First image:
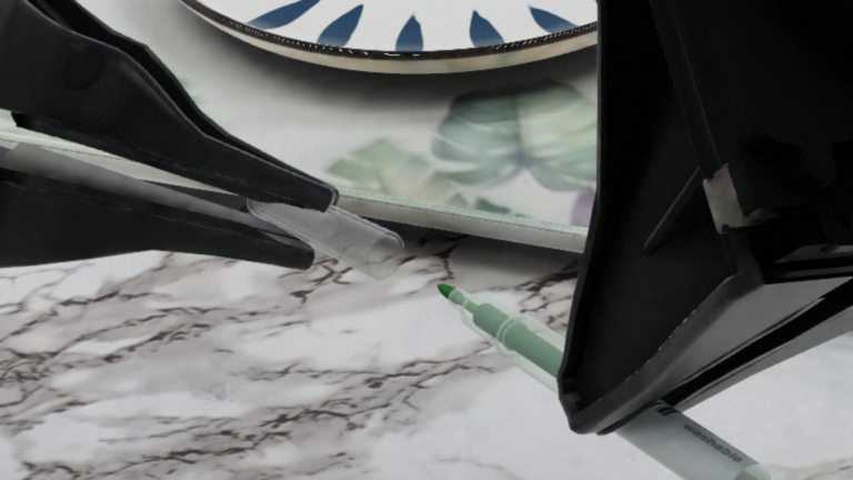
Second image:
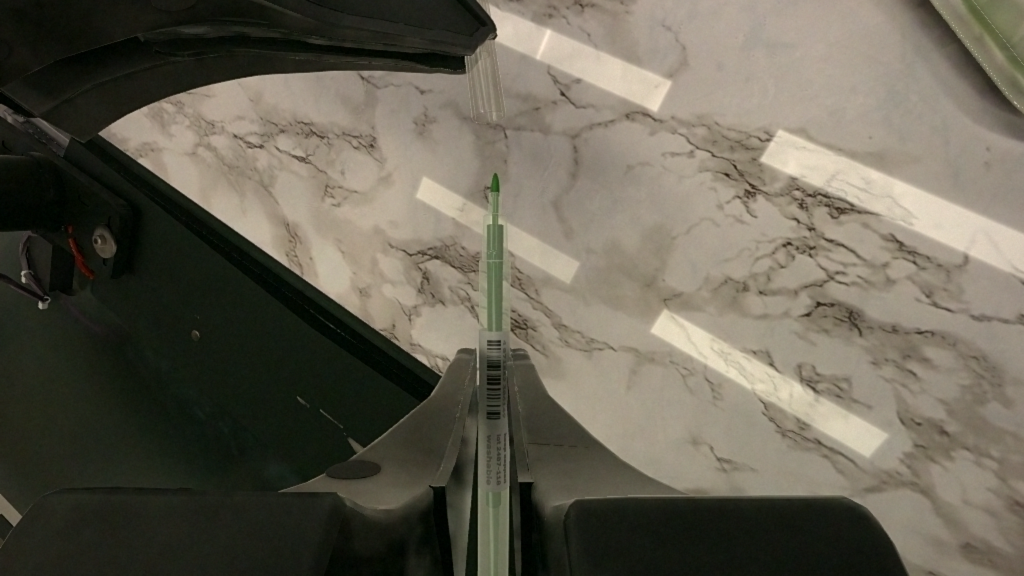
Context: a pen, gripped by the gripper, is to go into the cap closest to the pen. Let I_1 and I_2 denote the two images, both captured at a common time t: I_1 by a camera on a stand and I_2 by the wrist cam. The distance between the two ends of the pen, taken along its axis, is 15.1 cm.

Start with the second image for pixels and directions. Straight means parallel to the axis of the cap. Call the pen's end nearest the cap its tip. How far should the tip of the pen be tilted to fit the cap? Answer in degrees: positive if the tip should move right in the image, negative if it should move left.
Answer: -8.3°
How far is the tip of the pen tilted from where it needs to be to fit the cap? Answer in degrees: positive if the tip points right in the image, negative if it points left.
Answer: +8.3°
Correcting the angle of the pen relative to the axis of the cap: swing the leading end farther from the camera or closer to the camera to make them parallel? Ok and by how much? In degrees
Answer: 1.3 deg farther
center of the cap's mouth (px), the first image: [385, 256]
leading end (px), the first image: [438, 285]
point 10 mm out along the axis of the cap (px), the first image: [417, 272]
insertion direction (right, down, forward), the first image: [-0.67, -0.32, 0.67]
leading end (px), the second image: [495, 172]
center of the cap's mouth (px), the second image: [489, 117]
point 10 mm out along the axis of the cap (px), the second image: [493, 150]
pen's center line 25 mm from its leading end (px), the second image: [495, 254]
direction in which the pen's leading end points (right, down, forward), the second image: [0.01, -1.00, -0.05]
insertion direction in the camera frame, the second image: [-0.14, -0.99, -0.03]
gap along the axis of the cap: 16.7 mm
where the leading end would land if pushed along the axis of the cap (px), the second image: [487, 117]
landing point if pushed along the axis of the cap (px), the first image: [383, 258]
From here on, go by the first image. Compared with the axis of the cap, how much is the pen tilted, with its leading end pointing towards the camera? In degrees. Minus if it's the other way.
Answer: -6.9
